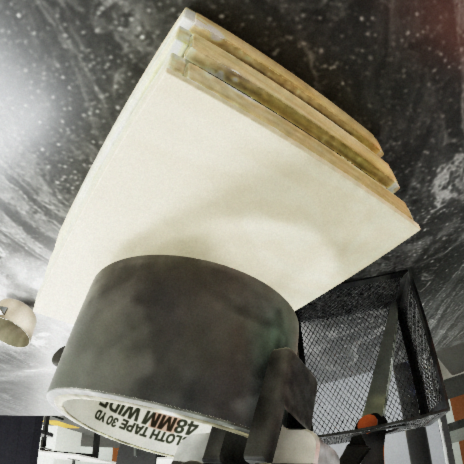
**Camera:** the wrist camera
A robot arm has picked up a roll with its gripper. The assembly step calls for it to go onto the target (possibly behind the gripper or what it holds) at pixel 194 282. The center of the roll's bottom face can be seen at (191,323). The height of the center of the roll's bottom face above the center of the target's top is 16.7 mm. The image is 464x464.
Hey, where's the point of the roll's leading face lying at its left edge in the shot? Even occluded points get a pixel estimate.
(92,300)
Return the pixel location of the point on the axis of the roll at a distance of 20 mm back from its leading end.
(180,366)
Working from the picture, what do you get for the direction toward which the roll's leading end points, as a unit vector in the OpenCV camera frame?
[0.16, -0.69, 0.70]
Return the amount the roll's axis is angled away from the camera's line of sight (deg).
61
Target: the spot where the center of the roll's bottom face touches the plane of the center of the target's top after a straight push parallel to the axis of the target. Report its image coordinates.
(192,288)
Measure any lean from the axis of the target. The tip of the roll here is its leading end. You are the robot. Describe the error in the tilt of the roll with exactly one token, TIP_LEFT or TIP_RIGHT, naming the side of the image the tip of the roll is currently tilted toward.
TIP_RIGHT
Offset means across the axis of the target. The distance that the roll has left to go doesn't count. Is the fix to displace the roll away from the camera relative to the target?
No
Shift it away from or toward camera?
Toward
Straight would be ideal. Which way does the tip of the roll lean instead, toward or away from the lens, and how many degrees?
Away from the lens, 3°
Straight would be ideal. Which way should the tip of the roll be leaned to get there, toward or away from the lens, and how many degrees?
Toward the lens, 3°
